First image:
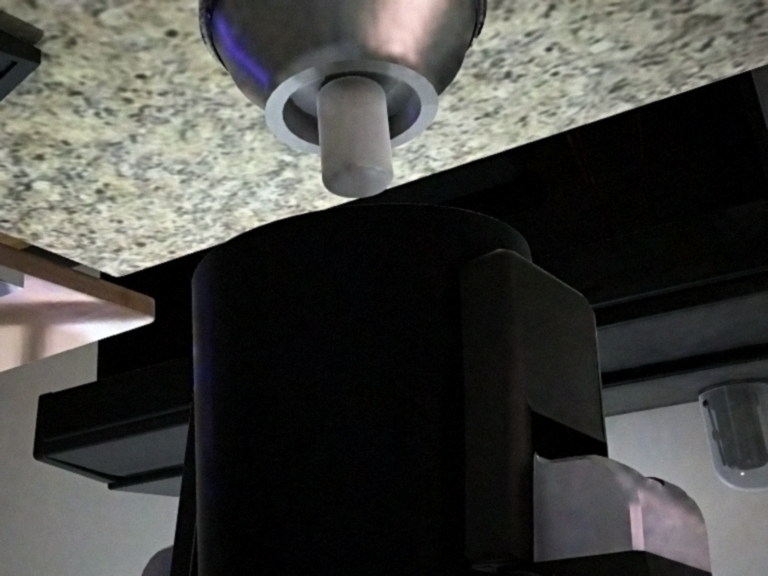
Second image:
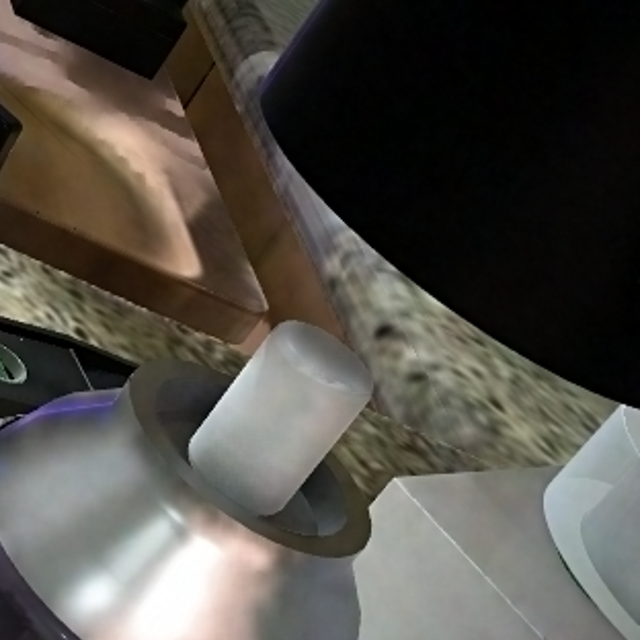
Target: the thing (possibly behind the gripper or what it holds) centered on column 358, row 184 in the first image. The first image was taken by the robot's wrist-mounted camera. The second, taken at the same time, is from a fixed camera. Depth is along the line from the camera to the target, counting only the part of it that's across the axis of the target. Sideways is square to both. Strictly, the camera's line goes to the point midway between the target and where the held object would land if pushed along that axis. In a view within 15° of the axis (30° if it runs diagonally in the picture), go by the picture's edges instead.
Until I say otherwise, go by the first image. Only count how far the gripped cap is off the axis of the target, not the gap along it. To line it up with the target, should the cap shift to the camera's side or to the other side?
the other side

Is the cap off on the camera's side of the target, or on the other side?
the camera's side

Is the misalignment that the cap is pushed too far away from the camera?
No

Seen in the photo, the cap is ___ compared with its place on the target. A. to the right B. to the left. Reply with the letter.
B

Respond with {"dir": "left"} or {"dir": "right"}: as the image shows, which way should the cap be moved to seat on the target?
{"dir": "right"}
